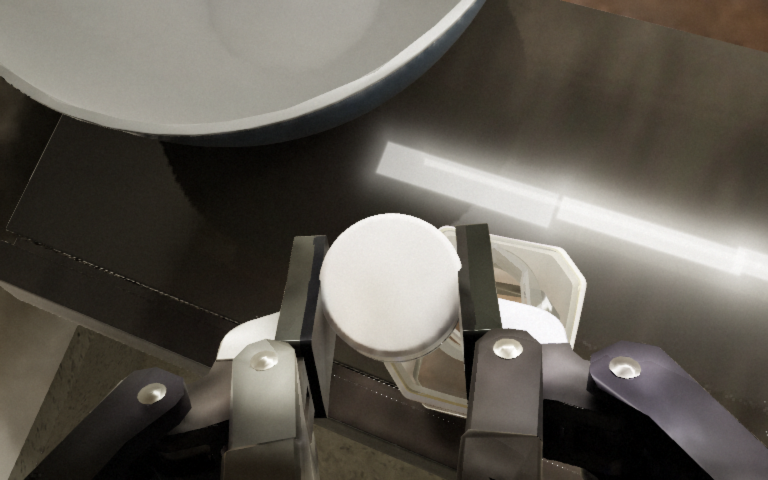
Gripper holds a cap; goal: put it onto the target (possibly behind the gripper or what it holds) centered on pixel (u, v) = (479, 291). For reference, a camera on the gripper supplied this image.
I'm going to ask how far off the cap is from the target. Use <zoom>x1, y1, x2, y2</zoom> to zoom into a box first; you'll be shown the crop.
<zoom>250, 70, 660, 480</zoom>
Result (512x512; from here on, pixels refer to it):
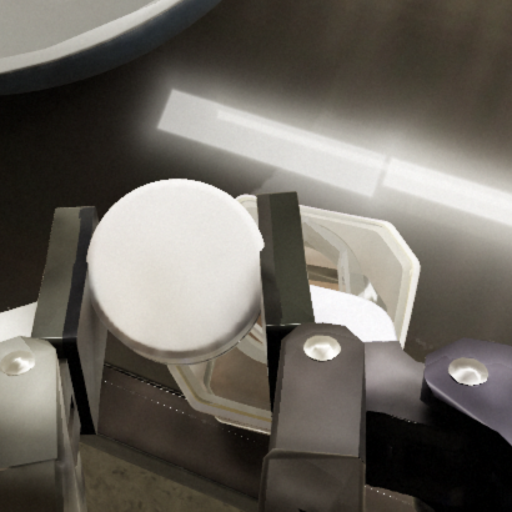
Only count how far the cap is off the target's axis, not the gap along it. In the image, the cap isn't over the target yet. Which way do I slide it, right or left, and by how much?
Right, 19 mm
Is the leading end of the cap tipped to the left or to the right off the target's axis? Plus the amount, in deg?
left, 3.6 degrees
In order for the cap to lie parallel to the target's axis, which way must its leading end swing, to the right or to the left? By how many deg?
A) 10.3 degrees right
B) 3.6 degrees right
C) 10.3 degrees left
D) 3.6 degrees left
B
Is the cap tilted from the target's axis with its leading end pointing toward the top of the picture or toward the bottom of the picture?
up
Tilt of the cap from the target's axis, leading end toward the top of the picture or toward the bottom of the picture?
up
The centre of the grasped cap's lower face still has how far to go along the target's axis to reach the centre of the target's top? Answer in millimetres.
Can't tell exactly when looking along the axis: about 11 to 31 mm. A look from the side would settle it.
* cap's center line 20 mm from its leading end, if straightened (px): x=167, y=260
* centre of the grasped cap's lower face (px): x=183, y=280
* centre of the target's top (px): x=287, y=276
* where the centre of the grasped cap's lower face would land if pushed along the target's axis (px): x=192, y=292
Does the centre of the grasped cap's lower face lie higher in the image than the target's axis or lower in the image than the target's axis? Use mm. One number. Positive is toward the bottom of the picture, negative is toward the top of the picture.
+3
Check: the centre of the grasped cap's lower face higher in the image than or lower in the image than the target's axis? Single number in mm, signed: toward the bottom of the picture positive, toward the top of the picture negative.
+3
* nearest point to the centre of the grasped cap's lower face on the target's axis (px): x=285, y=263
